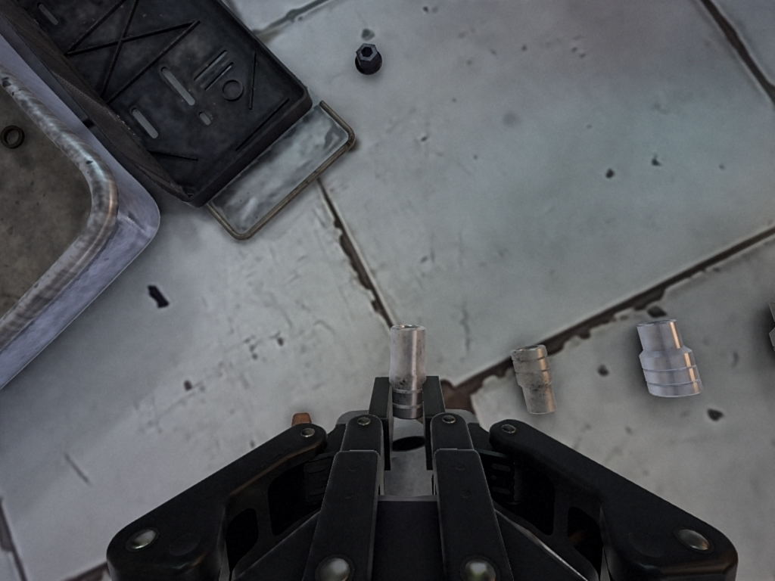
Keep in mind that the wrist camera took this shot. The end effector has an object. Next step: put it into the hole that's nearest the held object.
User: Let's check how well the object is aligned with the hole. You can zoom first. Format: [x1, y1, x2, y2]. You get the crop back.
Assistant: [300, 300, 490, 490]
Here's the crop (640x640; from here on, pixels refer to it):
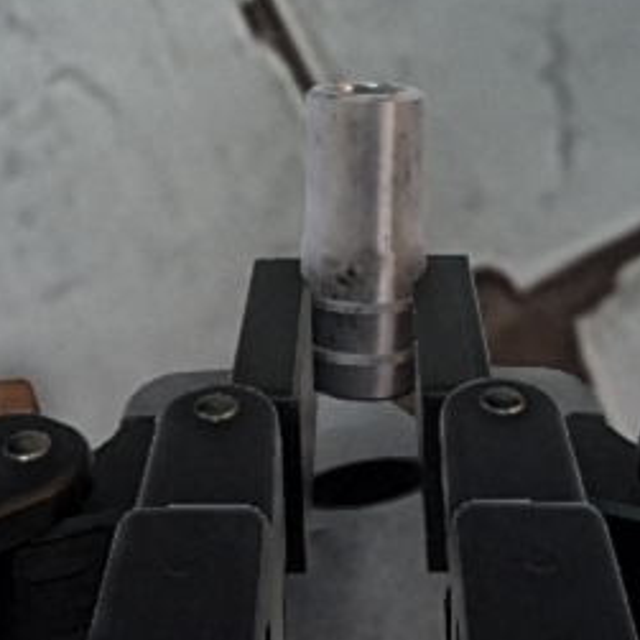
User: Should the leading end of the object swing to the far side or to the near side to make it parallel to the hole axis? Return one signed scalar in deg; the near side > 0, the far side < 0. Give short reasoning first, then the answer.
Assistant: If it were straight, the object would be seen about 77° from end-on
It's seen about 70° from end-on
Its tail end leans 77 - 70 = 7° to the near side, so its leading end points to the far side
Answer: 7
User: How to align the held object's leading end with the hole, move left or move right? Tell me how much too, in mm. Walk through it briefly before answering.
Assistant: Leading end at (362, 380), hole at (364, 482)
Gap along the axis ≈ 13.4 mm
Pushed straight in, it lands at (379, 483)
Its miss has a component of 14.7 px right
Scale that way ≈ 7.52 px/mm
Offset = 14.7 / 7.52 = 2.0 mm
Answer: 2.0 mm left
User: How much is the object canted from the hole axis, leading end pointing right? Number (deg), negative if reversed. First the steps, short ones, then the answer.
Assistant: Leading end at (362, 380)
30 mm back along its center line: (364, 156)
If it were straight, that would be at (324, 156)
The difference has a component of 39.4 px right
At about 7.43 px/mm, that's 39.4 / 7.43 = 5.3 mm
Its tail end leans asin(5.3 / 30) = 10° that way, so its leading end points left
Answer: -10
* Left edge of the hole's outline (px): (300, 493)
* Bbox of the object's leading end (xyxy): [300, 358, 424, 404]
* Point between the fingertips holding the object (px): (362, 322)
